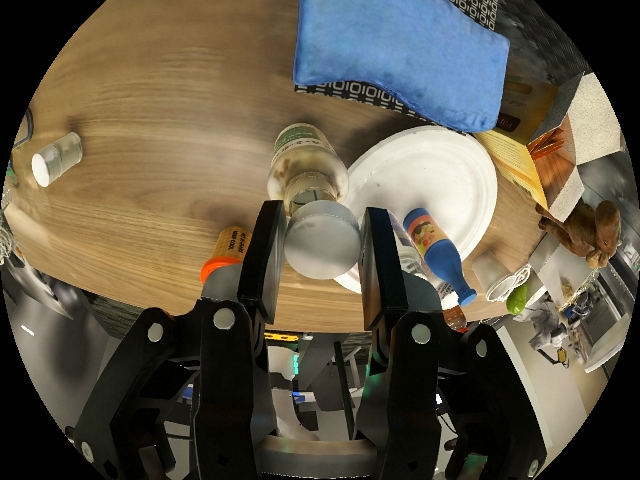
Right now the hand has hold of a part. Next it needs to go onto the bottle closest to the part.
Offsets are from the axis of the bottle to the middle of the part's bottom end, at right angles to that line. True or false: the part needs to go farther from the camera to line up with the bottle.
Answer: False

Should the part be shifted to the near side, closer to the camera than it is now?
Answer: Yes

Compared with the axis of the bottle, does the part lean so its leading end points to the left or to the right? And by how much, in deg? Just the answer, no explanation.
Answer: right, 8°

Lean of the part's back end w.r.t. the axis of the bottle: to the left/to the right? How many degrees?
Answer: left, 8°

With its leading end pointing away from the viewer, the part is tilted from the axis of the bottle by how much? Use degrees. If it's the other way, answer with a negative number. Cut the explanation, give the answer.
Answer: 10

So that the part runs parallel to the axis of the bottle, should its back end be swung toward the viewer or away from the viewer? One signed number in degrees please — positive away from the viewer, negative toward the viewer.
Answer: 10

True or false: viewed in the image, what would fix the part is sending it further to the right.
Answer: False
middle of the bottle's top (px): [313, 209]
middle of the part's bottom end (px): [323, 233]
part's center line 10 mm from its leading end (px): [322, 248]
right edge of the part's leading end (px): [359, 228]
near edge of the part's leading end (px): [317, 199]
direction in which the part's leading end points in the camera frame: [0.03, -0.52, 0.85]

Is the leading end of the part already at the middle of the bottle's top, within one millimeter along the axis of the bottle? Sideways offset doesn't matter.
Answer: no
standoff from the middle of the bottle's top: 16 mm
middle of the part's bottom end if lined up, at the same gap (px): [317, 232]
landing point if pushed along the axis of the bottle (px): [317, 210]
